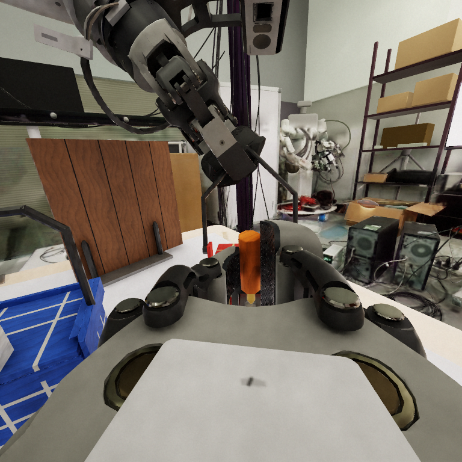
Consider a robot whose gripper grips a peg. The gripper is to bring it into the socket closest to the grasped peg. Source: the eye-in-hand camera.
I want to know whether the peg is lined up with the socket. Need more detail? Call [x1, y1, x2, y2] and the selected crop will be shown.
[190, 240, 290, 340]
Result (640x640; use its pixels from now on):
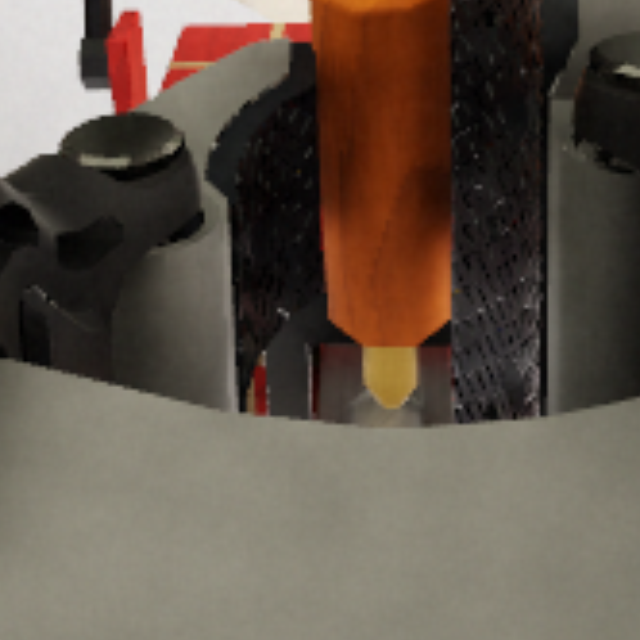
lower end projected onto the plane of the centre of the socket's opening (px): [391, 412]
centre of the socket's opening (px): [385, 415]
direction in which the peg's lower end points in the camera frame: [0.07, 0.85, 0.51]
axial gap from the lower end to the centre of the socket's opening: 2.0 mm
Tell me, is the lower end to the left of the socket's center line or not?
no
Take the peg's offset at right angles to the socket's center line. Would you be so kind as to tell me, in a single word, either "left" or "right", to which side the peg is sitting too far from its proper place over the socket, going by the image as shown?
right
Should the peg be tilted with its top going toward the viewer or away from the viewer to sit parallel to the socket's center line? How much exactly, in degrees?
away, 12°
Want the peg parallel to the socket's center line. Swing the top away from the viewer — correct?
yes
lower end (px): [391, 398]
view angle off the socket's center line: 50°
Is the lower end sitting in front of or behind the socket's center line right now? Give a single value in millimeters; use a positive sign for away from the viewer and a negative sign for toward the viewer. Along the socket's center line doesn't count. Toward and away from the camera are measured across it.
0.5
